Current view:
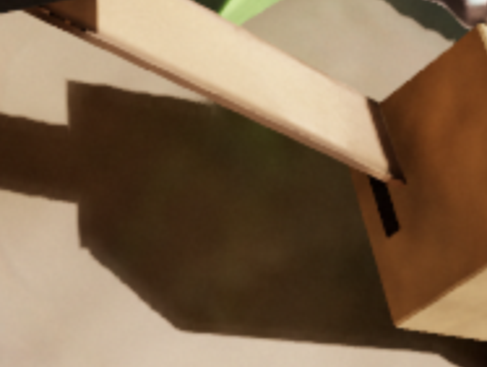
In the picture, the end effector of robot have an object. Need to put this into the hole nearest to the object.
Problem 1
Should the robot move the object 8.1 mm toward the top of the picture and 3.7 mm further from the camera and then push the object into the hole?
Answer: Not yet. That move goes the wrong way. Swing the object's rear end 7 degrees toward the bottom of the picture and 7 degrees further from the camera, pivoting on its leading end. Shift the object 8.1 mm toward the bottom of the picture and 3.7 mm further from the camera. Then guide it straight in.
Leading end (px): (389, 144)
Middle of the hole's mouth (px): (379, 186)
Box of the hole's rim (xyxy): [358, 135, 400, 239]
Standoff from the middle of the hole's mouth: 3.4 mm
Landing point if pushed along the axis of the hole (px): (401, 148)
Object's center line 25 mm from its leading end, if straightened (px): (292, 117)
